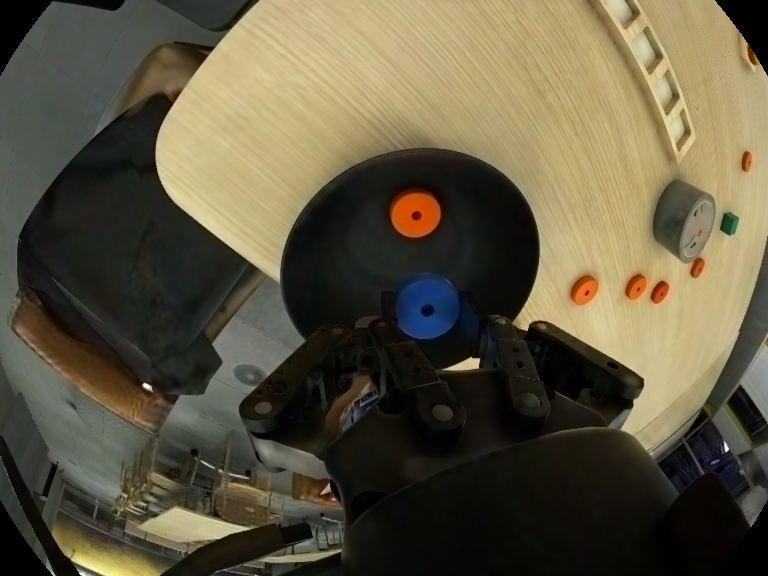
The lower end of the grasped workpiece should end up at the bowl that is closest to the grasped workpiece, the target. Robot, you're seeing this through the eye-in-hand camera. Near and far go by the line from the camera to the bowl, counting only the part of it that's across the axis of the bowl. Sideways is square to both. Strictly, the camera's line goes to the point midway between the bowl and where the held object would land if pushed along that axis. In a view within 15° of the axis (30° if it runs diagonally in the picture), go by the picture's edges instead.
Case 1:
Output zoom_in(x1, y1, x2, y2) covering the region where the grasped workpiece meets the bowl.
zoom_in(130, 0, 560, 430)
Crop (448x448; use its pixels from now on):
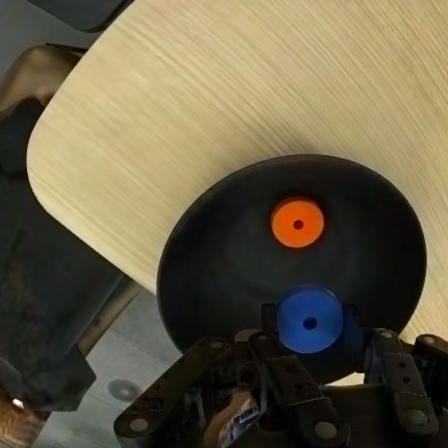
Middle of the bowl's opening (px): (301, 300)
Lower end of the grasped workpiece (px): (307, 315)
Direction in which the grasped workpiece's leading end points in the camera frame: [-0.04, -0.37, 0.93]
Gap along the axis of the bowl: 16.3 mm
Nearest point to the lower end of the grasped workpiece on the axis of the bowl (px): (307, 317)
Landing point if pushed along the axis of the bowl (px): (300, 298)
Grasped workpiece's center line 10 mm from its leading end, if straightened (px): (311, 326)

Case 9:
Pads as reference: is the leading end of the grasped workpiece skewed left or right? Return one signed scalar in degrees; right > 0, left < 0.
0

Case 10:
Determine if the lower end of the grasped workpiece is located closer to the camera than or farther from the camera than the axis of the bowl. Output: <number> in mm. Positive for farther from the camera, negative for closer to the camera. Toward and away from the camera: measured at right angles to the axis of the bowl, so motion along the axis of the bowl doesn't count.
-1.7

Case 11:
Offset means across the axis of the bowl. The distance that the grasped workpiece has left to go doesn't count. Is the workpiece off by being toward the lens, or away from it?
Toward the lens, 1.7 mm.

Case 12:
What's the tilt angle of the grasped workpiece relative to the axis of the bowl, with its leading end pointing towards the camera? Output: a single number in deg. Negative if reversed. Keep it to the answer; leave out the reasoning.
-13

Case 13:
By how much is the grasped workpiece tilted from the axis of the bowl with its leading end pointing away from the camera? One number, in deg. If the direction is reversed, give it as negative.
13
